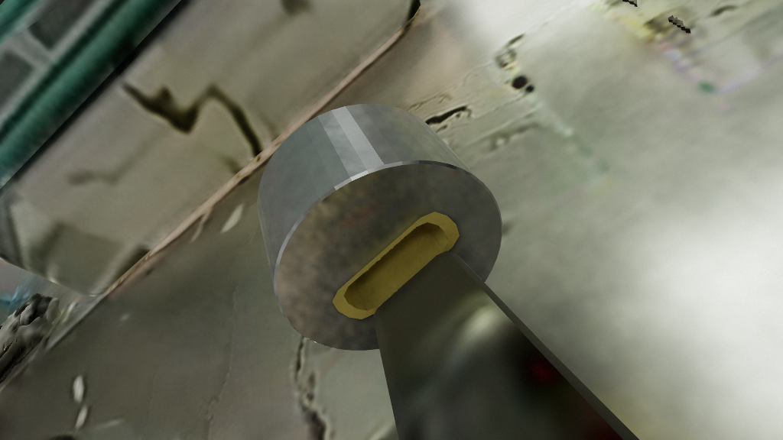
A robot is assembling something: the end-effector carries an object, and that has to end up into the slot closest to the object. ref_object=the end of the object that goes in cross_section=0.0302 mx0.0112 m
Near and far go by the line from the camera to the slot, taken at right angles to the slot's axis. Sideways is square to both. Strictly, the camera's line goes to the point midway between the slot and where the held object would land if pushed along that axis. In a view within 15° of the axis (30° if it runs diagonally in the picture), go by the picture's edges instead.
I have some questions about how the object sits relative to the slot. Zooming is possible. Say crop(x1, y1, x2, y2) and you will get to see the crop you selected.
crop(240, 40, 640, 440)
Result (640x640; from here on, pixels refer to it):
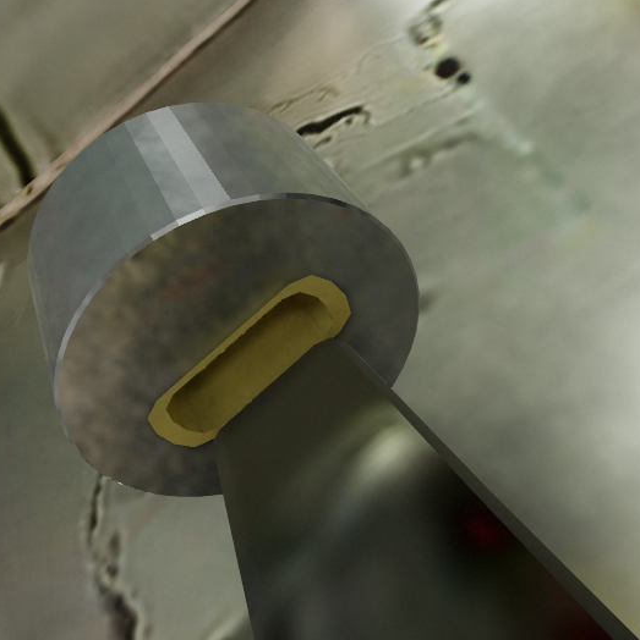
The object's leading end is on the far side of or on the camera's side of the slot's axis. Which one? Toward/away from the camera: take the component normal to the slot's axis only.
far side
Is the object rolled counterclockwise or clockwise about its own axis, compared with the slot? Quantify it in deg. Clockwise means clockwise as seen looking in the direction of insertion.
0.0 deg
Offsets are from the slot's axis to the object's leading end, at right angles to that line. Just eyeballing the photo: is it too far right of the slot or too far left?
It's too far right.
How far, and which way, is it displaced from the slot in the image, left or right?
2.2 mm right
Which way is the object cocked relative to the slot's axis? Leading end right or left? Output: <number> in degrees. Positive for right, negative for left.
0.9
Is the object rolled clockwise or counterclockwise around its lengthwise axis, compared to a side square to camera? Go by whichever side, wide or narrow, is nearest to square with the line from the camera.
counterclockwise
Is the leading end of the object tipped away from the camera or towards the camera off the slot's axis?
away
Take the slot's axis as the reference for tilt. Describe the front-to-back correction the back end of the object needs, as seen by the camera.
Leaning away from the camera
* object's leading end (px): (286, 404)
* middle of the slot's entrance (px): (249, 365)
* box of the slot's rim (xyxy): [165, 292, 333, 432]
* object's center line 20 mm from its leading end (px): (330, 488)
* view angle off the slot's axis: 45.6 deg
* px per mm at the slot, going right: 6.1
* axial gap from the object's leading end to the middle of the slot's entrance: 7.9 mm
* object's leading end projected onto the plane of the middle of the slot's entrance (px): (268, 372)
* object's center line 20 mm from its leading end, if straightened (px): (339, 500)
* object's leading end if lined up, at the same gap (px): (266, 397)
